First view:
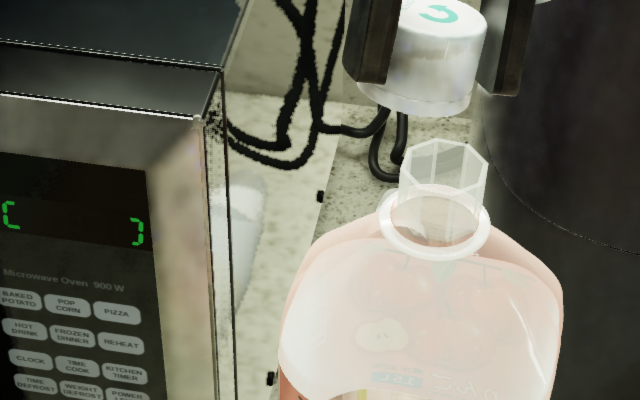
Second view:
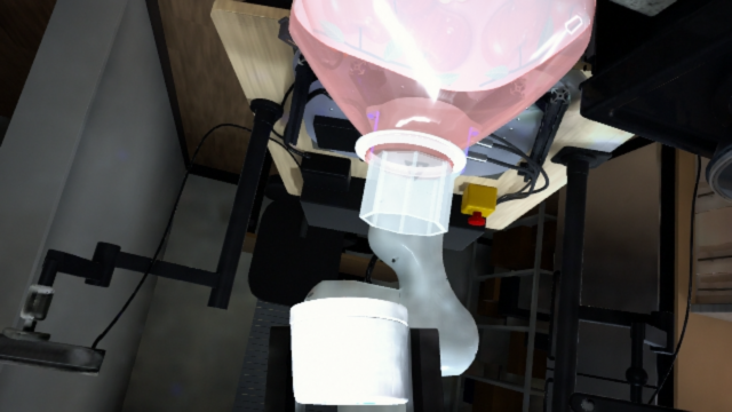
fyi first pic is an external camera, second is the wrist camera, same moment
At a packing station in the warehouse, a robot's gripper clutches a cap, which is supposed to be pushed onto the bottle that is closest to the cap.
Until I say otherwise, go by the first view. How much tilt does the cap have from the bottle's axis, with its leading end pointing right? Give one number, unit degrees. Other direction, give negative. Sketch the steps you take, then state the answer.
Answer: Leading end at (412, 90)
20 mm back along its center line: (428, 22)
If it were straight, that would be at (418, 28)
The difference has a component of 9.7 px right
At about 3.87 px/mm, that's 9.7 / 3.87 = 2.5 mm
Its tail end leans asin(2.5 / 20) = 7° that way, so its leading end points left
Answer: -7
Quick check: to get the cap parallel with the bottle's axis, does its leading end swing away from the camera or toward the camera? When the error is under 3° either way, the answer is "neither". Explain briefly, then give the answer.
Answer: If it were straight, the cap would be seen about 53° from end-on
It's seen about 65° from end-on
Its tail end leans 65 - 53 = 12° away from the camera, so its leading end points toward the camera
Answer: away
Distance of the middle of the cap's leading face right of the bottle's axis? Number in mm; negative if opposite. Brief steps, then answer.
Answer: Leading end at (412, 90), bottle at (444, 166)
Gap along the axis ≈ 26.1 mm
Pushed straight on, it lands at (405, 164)
Its miss has a component of 39.0 px left
Scale that way ≈ 3.55 px/mm
Offset = 39.0 / 3.55 = 11.0 mm
Answer: -11.0
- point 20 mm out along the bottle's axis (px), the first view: (451, 110)
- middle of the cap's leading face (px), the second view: (349, 310)
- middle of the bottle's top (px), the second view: (403, 224)
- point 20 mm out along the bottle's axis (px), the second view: (392, 295)
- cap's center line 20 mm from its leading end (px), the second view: (348, 390)
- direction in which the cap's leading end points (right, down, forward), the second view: [0.00, -0.91, 0.41]
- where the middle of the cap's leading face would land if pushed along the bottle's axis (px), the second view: (365, 216)
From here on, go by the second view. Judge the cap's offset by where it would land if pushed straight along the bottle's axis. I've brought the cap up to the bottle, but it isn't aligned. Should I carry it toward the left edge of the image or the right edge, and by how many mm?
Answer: The right edge, 10.9 mm
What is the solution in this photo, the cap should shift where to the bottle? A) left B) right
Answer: B
